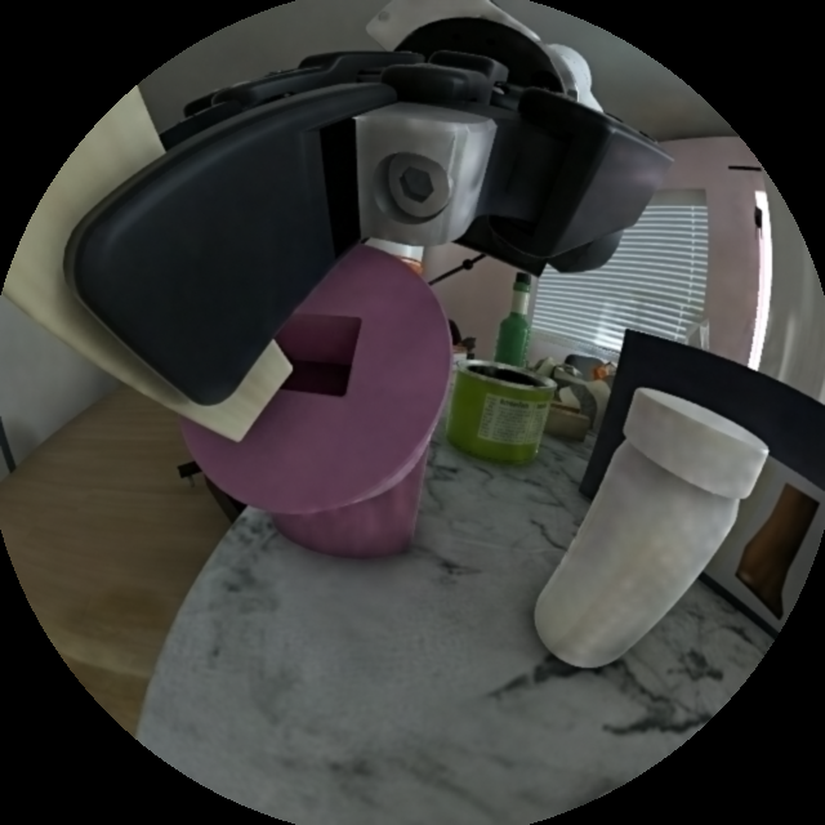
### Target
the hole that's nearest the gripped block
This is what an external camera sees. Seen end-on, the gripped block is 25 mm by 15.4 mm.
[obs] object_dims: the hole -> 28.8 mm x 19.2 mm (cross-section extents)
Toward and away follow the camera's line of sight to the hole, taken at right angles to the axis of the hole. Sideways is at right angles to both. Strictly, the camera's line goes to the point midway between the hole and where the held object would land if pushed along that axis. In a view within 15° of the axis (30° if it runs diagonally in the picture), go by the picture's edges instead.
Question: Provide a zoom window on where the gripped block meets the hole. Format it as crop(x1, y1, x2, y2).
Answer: crop(100, 260, 400, 560)
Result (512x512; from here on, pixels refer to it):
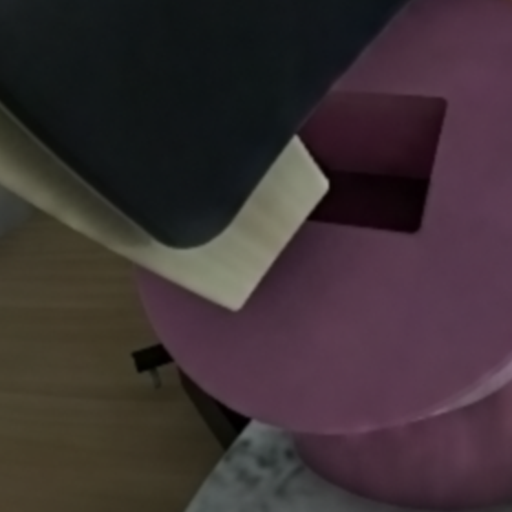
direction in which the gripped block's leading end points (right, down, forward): [-0.04, 0.31, 0.95]
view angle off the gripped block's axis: 42°
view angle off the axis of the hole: 34°

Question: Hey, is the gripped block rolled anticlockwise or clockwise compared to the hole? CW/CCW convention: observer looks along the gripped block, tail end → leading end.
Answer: clockwise

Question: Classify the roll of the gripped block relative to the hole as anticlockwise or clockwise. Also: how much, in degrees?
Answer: clockwise, 25°
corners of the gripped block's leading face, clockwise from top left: (198, 92), (335, 186), (239, 316), (118, 193)
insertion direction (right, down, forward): [-0.02, 0.25, 0.97]
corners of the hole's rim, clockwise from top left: (264, 89), (449, 97), (418, 234), (223, 210)
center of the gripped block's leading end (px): (211, 189)
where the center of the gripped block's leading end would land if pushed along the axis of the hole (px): (270, 230)
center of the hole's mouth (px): (330, 152)

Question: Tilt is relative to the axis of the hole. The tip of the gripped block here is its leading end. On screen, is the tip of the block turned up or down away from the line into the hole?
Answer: down

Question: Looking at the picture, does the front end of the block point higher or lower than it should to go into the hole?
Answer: lower
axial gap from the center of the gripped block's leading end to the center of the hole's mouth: 14.3 mm
